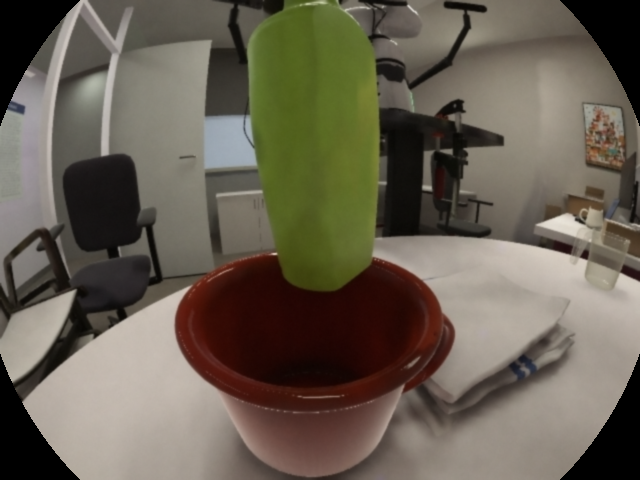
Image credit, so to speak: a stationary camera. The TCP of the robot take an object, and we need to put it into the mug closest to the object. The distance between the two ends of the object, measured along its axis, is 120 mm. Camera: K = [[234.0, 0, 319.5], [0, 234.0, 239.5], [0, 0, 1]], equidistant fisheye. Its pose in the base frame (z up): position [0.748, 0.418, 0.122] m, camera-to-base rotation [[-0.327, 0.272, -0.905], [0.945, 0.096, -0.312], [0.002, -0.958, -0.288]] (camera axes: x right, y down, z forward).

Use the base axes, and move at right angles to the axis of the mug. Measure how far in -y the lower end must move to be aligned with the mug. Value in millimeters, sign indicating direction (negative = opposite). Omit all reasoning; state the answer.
5
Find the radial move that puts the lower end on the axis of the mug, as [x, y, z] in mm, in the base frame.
[7.8, -5.1, 0.0]
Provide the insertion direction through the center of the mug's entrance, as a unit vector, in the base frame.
[0.00, 0.00, -1.00]
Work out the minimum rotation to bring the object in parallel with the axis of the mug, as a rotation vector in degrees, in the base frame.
[-3, -3, 0]
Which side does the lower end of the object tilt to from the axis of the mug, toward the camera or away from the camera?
Away
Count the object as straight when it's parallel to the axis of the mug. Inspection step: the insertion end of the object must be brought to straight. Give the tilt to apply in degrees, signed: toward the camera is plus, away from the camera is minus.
1.6°
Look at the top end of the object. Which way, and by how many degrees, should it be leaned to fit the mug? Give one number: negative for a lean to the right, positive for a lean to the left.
-4.0°
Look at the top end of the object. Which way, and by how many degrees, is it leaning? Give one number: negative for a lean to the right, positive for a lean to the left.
+4.0°
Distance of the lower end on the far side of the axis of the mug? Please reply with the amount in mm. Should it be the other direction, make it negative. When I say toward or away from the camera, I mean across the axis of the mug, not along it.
6
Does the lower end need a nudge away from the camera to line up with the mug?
No
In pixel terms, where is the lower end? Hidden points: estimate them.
(329, 269)
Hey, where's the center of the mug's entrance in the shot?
(307, 290)
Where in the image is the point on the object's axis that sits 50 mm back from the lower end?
(319, 122)
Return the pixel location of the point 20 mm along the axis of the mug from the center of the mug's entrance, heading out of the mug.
(307, 234)
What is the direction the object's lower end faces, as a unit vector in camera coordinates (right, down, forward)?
[0.07, 0.95, 0.31]
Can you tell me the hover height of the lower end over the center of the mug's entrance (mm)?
6 mm
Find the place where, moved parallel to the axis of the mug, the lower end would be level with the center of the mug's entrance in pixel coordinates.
(328, 283)
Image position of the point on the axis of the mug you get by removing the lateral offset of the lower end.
(307, 276)
